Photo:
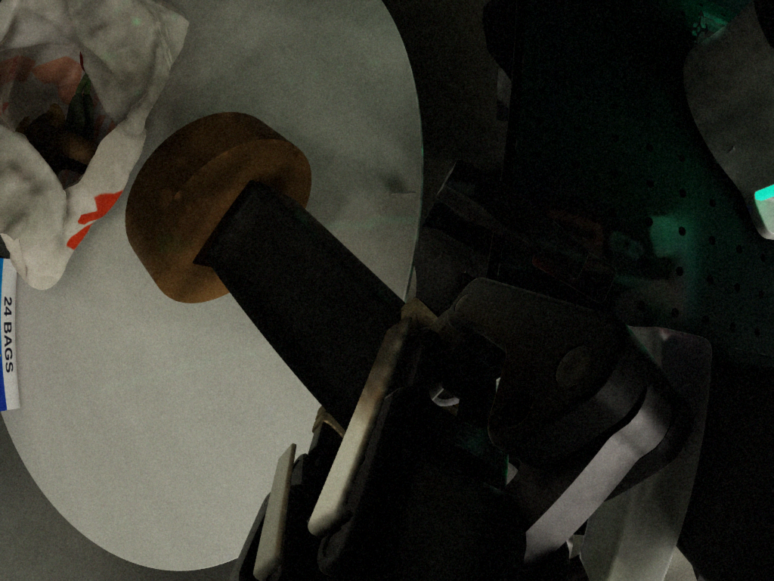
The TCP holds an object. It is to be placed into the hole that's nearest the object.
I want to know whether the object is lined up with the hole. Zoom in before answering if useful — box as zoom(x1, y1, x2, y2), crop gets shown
zoom(180, 120, 480, 420)
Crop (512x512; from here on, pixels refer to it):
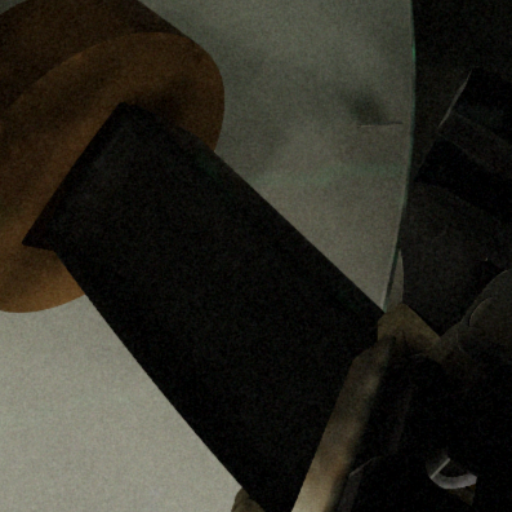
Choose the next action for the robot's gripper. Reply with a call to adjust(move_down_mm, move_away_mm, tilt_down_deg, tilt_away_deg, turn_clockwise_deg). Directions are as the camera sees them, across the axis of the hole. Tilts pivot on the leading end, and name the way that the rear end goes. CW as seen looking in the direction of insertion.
adjust(4.8, 0.0, -3, 5, 4)
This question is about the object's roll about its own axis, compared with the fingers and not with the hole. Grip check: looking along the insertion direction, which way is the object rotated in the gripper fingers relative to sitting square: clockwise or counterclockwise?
Clockwise
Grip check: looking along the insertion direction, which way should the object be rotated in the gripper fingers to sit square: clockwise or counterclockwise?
Counterclockwise
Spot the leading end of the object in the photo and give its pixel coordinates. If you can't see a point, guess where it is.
[116, 178]
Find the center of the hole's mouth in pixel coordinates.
[101, 185]
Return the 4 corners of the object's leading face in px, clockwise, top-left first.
[125, 102], [188, 133], [109, 243], [41, 228]
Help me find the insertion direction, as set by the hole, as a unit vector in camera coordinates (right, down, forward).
[-0.74, -0.64, 0.21]
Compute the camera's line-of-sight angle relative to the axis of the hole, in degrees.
55°
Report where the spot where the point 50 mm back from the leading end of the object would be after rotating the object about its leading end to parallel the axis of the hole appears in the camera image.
[224, 283]
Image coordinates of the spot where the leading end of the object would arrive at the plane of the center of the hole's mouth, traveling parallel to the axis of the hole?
[112, 174]
